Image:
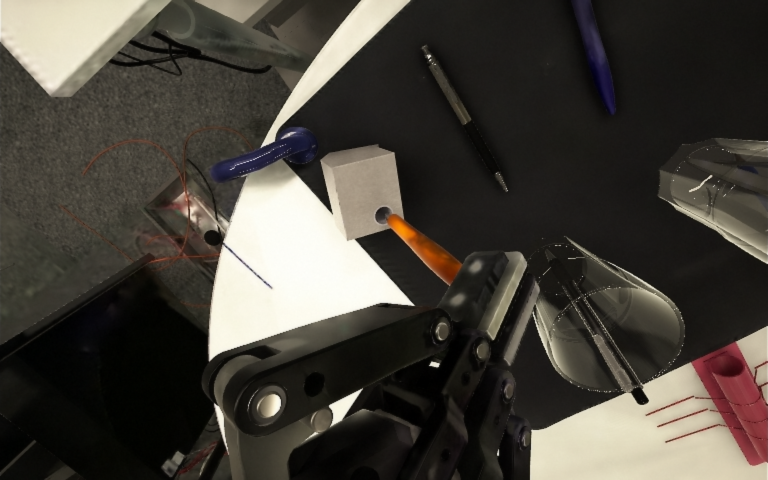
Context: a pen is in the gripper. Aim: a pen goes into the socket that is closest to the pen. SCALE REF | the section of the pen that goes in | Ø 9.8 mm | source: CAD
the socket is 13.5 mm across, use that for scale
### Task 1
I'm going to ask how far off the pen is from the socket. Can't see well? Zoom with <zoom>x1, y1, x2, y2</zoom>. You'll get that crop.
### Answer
<zoom>340, 180, 440, 280</zoom>
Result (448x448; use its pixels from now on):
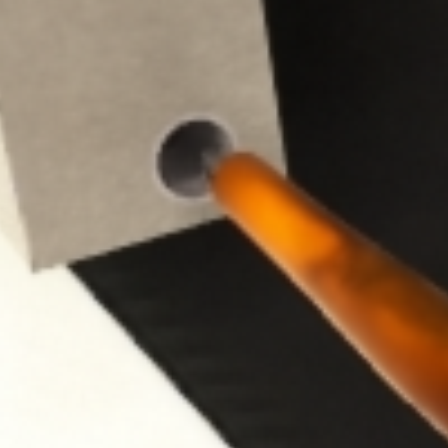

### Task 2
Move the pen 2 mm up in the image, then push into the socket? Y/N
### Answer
No. That move goes the wrong way. Tilt the pen's back end 4° right and 2° down in the image, pivoting on its leading end. Shift the pen 2 mm down in the image. Then push it straight in.

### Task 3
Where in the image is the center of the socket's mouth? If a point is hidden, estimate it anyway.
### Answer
(195, 159)

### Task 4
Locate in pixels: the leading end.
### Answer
(208, 154)

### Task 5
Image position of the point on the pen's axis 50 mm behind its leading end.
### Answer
(314, 246)

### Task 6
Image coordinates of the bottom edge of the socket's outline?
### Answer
(195, 197)

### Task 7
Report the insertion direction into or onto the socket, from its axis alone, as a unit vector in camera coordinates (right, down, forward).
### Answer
[-0.35, -0.34, 0.87]

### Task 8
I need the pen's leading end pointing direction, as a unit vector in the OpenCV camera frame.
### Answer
[-0.28, -0.31, 0.91]

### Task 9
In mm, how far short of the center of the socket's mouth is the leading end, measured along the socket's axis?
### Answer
3 mm

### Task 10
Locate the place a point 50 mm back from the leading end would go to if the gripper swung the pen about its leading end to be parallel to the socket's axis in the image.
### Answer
(339, 256)

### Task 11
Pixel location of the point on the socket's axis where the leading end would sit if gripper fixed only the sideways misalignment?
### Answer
(202, 164)

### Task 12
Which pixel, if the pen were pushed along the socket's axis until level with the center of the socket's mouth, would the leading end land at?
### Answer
(202, 149)
